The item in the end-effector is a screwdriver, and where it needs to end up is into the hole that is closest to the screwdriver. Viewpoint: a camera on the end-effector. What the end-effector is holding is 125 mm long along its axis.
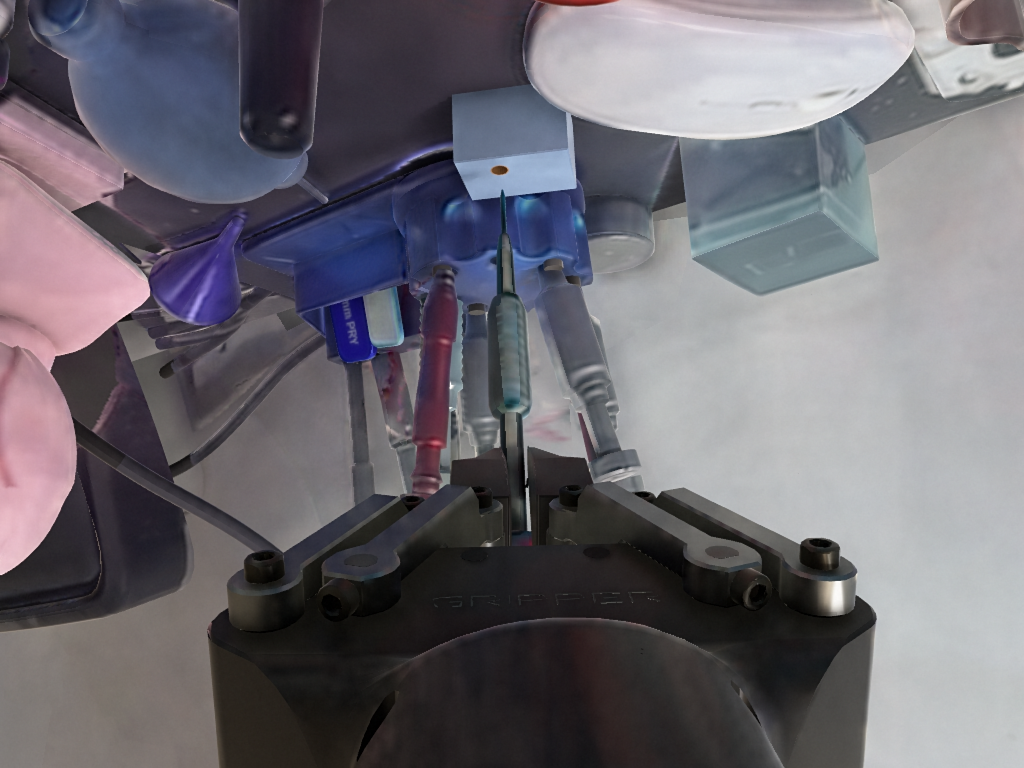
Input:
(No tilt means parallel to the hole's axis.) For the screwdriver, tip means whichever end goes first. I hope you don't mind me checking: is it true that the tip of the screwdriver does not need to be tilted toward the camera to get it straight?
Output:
No
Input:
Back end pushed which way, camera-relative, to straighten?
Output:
Away from the camera.
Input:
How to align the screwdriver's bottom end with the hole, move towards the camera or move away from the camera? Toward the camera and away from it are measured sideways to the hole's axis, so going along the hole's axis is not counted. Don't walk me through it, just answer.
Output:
Away
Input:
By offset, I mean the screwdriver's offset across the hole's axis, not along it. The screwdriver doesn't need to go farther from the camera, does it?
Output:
Yes, it does.
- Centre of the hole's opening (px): (499, 170)
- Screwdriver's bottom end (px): (502, 190)
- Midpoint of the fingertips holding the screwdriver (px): (511, 456)
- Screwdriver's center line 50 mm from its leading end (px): (508, 323)
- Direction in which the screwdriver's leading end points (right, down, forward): [-0.04, -0.88, 0.48]
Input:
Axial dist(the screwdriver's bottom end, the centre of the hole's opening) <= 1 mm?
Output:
No
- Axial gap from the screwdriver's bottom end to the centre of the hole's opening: 8.9 mm
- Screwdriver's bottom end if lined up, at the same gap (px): (500, 195)
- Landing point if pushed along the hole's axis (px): (501, 164)
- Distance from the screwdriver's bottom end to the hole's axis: 3.9 mm
